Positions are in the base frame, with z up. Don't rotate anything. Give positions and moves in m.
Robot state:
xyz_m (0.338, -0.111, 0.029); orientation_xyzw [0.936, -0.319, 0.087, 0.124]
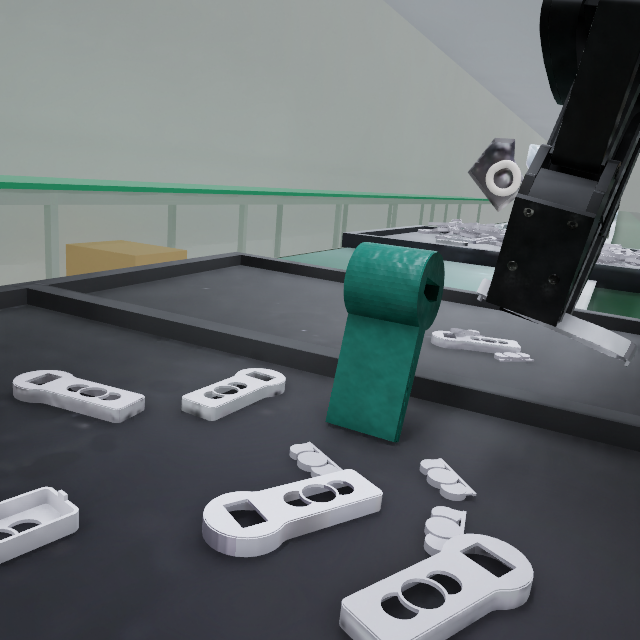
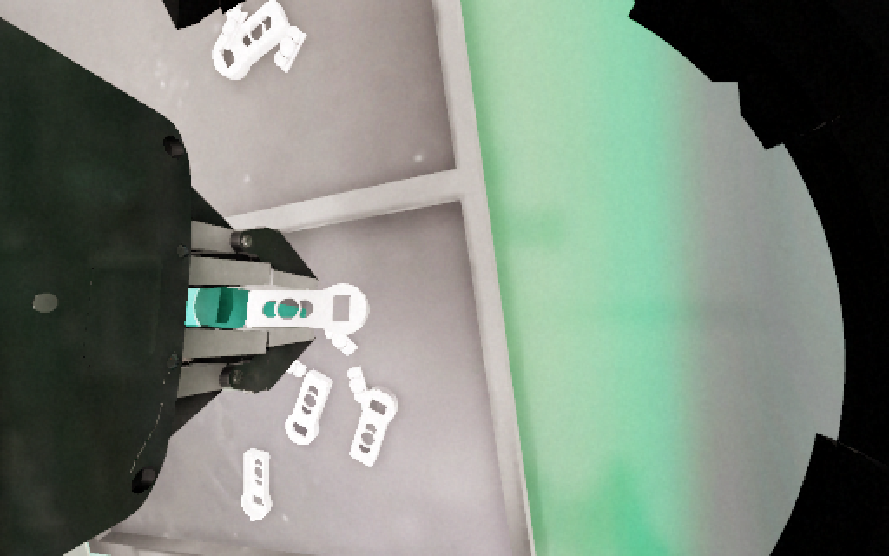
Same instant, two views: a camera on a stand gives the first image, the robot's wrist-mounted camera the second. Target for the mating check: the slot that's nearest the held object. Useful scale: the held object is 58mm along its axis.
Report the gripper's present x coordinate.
0.338 m
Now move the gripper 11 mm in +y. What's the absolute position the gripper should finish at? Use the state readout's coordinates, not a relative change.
(0.338, -0.100, 0.029)
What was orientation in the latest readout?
[0.936, -0.319, 0.087, 0.124]
